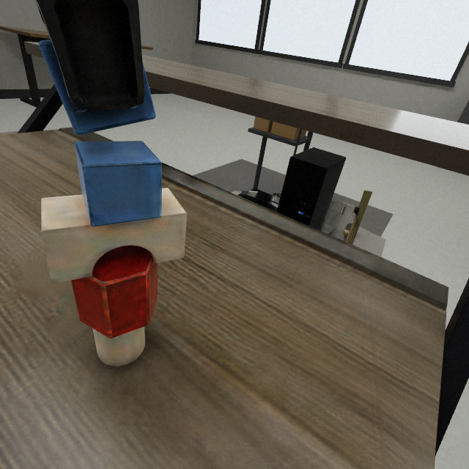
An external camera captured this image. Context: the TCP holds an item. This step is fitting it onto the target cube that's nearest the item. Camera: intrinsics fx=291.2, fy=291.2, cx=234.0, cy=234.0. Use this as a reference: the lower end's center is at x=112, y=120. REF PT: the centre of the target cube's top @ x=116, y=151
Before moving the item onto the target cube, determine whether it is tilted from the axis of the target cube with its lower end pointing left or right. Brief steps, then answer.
Lower end at x=112, y=120
10 mm back along its center line: x=104, y=94
If it were straight, that would be at x=110, y=94
The difference has a component of 6.5 px left
At about 2.74 px/mm, that's 6.5 / 2.74 = 2.4 mm
Its back end leans asin(2.4 / 10) = 14° that way, so its lower end points right
Final answer: right
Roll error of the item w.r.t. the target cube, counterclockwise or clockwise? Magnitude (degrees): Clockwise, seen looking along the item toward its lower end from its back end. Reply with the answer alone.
clockwise, 2°
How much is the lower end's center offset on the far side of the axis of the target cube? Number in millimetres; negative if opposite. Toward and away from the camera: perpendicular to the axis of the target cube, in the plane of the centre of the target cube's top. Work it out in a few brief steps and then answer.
Lower end at x=112, y=120, target cube at x=116, y=151
Gap along the axis ≈ 11.2 mm
Pushed straight on, it lands at x=115, y=146
Its miss has a component of 4.3 px away from the camera
Scale that way ≈ 0.76 px/mm
Offset = 4.3 / 0.76 = 5.7 mm
Final answer: 5.7
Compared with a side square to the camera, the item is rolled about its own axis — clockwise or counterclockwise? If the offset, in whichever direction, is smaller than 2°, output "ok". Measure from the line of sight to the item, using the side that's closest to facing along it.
counterclockwise
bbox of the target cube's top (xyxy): [73, 140, 162, 166]
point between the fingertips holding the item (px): x=103, y=99
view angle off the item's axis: 79°
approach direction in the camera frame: [-0.14, 0.83, 0.54]
